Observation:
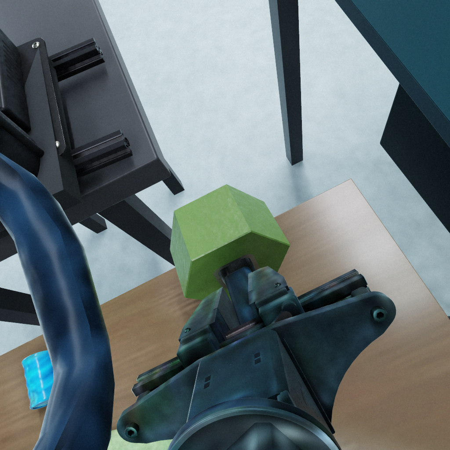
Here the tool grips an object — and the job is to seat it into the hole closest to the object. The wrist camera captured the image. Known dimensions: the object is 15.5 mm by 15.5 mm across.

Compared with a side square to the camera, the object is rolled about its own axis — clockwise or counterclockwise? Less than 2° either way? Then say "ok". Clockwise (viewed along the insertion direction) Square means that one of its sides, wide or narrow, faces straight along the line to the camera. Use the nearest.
Counterclockwise
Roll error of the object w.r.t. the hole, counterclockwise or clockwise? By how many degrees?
3° counterclockwise
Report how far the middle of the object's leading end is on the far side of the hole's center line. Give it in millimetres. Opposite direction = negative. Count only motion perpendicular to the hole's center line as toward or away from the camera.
-0.3
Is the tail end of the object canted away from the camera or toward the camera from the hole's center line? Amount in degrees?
6° toward
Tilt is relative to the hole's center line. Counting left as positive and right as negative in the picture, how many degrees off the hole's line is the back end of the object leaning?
3°
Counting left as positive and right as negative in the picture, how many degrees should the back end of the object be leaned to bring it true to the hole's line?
-3°
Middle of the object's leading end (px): (239, 276)
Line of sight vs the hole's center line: 59°
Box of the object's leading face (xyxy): [222, 263, 255, 288]
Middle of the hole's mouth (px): (237, 272)
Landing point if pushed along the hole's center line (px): (237, 271)
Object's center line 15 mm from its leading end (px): (247, 297)
